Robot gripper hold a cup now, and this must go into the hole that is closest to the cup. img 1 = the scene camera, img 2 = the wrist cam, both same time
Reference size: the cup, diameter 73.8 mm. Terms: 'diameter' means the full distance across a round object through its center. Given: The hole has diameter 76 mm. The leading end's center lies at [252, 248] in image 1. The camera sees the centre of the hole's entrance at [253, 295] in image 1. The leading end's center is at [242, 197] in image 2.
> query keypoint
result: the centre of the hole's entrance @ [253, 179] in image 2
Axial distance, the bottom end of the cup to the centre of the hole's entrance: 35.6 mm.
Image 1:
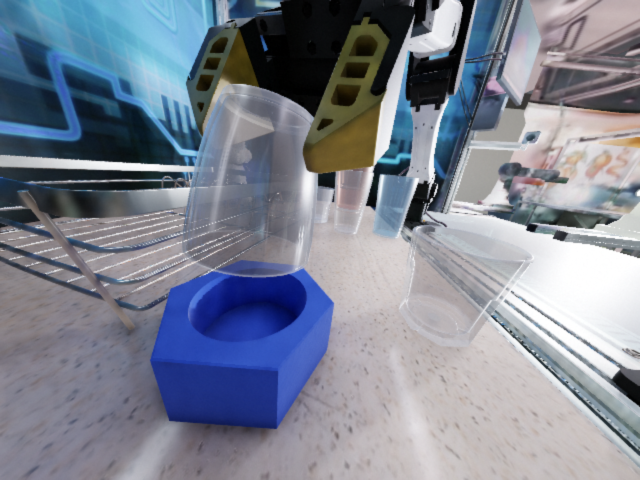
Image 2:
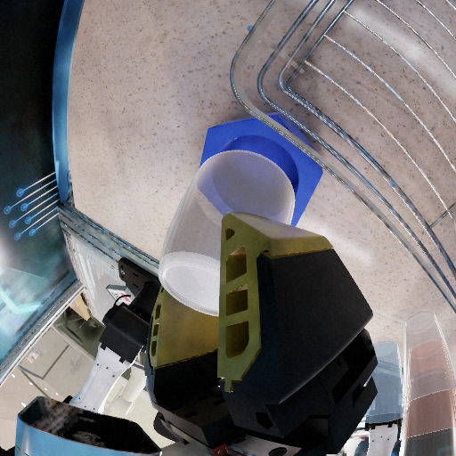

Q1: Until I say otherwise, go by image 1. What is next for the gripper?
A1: Swing the cup's rear end 8.6° left and 2.1° closer to the camera, pivoting on its leading end. Shift the cup 0.9 mm closer to the camera. Then guide it straight in.

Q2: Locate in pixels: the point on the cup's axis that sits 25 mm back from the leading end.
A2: [258, 211]

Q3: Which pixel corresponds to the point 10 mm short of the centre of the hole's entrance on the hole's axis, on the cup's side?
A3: [252, 283]

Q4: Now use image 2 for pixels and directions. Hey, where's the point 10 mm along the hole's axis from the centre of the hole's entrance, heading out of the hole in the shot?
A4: [250, 183]

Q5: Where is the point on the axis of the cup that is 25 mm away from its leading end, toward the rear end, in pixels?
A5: [233, 220]

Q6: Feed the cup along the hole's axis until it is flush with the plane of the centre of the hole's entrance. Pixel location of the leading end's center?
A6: [254, 180]

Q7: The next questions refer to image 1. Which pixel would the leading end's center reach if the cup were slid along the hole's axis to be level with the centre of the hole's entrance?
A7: [254, 294]

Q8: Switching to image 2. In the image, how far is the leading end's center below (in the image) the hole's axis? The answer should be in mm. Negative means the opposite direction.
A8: 0.6
